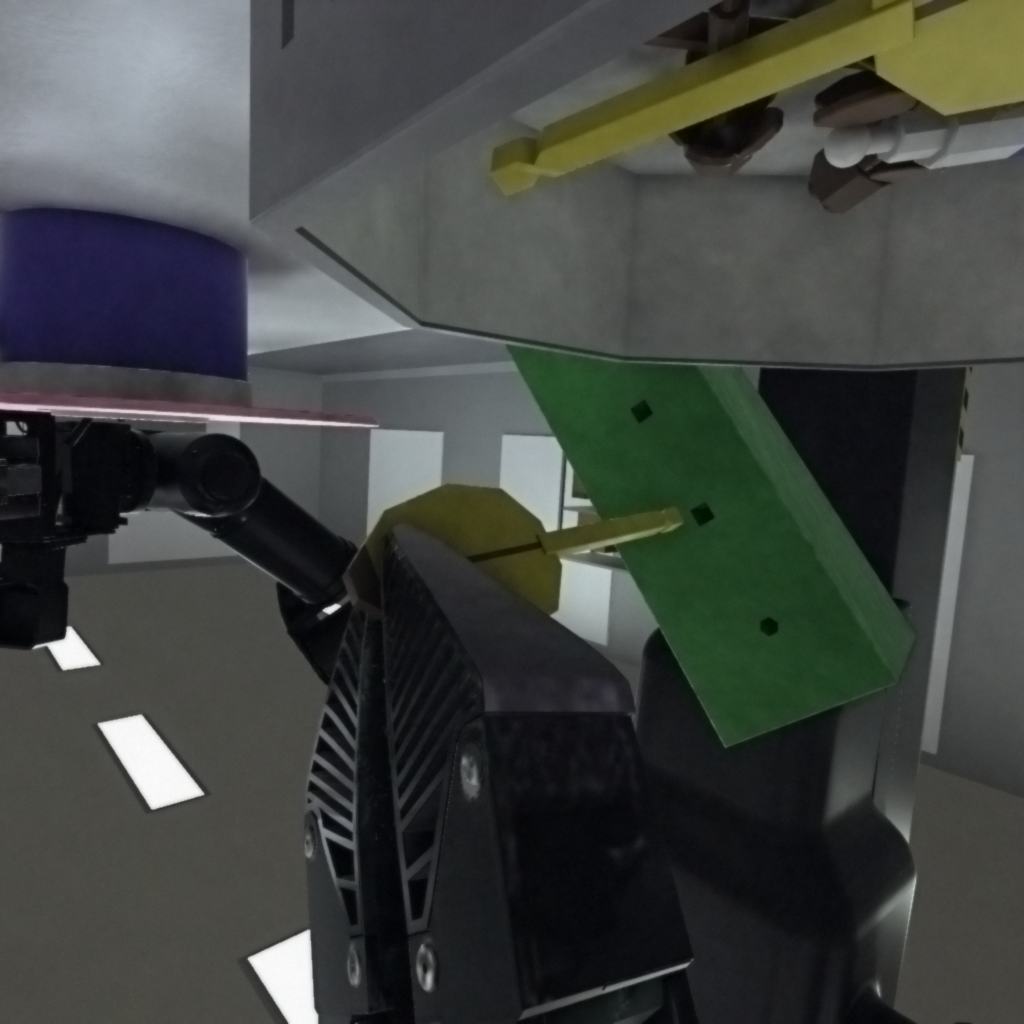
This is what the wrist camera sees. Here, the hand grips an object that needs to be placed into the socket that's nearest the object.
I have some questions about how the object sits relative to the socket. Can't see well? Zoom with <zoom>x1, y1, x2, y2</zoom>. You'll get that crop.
<zoom>570, 430, 730, 590</zoom>
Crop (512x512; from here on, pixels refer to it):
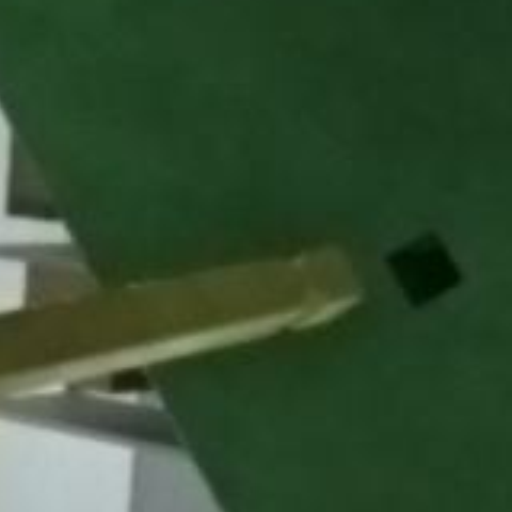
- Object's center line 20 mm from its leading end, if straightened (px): (237, 301)
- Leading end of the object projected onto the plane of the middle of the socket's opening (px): (421, 267)
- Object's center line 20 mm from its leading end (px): (189, 314)
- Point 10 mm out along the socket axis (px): (386, 276)
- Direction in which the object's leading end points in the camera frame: [0.74, -0.12, 0.67]
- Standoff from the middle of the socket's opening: 22.3 mm
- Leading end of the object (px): (333, 283)
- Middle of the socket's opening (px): (423, 269)

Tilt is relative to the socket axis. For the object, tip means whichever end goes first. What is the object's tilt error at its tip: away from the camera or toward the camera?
The tip is off by 13° toward the camera.

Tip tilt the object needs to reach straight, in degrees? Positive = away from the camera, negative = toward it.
+13°

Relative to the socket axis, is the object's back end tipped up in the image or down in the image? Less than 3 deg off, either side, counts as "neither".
neither

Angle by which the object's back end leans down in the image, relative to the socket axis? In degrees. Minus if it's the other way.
1

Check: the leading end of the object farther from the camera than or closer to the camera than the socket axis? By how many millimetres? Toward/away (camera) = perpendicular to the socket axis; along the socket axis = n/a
0.1 mm farther
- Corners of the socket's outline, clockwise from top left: (383, 258), (433, 228), (464, 280), (413, 310)
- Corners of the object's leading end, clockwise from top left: (299, 272), (340, 244), (368, 295), (326, 322)
